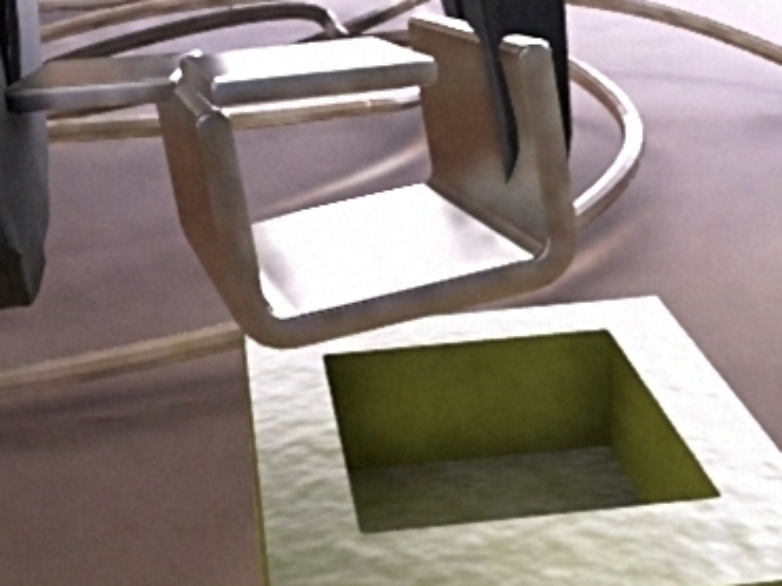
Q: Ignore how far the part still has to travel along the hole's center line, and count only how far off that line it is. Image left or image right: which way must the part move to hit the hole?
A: Image right
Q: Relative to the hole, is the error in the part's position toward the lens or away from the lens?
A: Away from the lens
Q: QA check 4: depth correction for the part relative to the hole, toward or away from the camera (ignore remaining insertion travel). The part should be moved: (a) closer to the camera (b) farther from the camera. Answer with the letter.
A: a
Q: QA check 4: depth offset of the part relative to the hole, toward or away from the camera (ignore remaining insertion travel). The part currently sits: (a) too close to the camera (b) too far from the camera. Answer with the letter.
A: b
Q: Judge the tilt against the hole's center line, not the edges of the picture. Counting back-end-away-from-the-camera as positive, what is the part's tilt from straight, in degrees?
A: 5 degrees
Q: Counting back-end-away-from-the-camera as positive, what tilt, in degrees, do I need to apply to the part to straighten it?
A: -5 degrees
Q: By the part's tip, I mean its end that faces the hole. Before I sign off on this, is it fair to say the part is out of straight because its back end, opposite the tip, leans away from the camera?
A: Yes
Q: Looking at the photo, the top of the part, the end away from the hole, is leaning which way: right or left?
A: left
